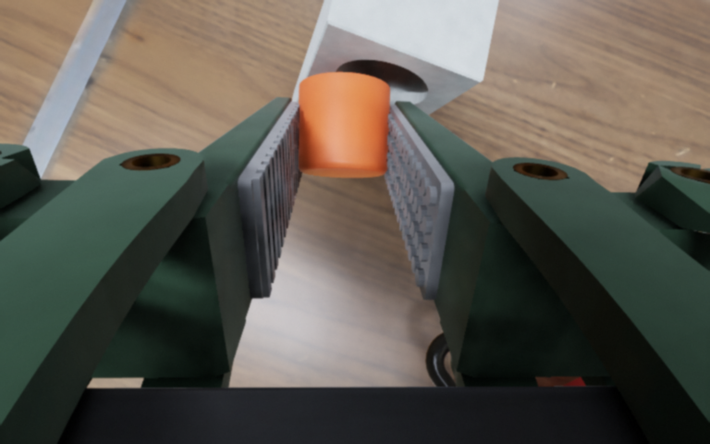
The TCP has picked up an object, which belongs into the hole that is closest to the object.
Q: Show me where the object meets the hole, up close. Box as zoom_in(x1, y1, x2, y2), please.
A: zoom_in(180, 0, 500, 320)
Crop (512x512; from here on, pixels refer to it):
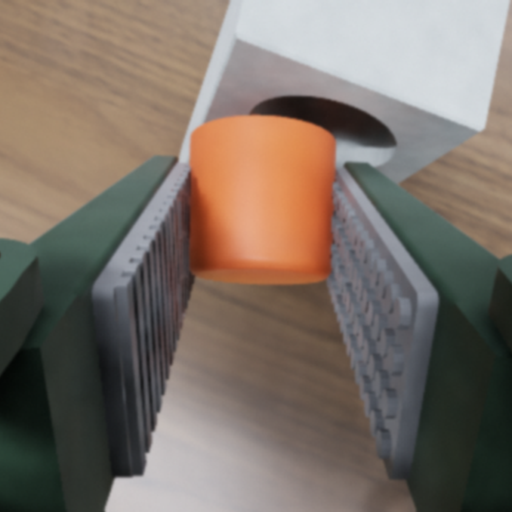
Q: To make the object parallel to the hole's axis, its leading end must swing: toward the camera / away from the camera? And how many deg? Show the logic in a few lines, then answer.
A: If it were straight, the object would be seen about 67° from end-on
It's seen about 71° from end-on
Its back end leans 71 - 67 = 4° away from the camera, so its leading end points toward the camera
Answer: Away, 4 deg
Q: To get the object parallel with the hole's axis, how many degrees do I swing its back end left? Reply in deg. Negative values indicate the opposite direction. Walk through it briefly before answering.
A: Leading end at (263, 143)
20 mm back along its center line: (260, 249)
If it were straight, that would be at (240, 244)
The difference has a component of 20.6 px right
At about 5.35 px/mm, that's 20.6 / 5.35 = 3.9 mm
Its back end leans asin(3.9 / 20) = 11° that way, so its leading end points left
Answer: 11
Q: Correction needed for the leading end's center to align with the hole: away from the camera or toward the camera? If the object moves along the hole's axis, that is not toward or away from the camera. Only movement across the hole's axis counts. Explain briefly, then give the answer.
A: Leading end at (263, 143), hole at (321, 137)
Gap along the axis ≈ 3.0 mm
Pushed straight in, it lands at (266, 128)
Its miss has a component of 4.6 px away from the camera
Scale that way ≈ 2.37 px/mm
Offset = 4.6 / 2.37 = 1.9 mm
Answer: Toward
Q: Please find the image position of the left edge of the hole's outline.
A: (248, 118)
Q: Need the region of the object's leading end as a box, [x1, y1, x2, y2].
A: [190, 114, 335, 165]
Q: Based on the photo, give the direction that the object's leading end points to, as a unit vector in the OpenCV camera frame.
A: [0.03, -1.00, -0.01]
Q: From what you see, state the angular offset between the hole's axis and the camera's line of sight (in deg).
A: 65 deg
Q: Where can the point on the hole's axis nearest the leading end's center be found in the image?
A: (318, 152)
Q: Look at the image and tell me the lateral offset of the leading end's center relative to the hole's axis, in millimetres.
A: 10.6 mm
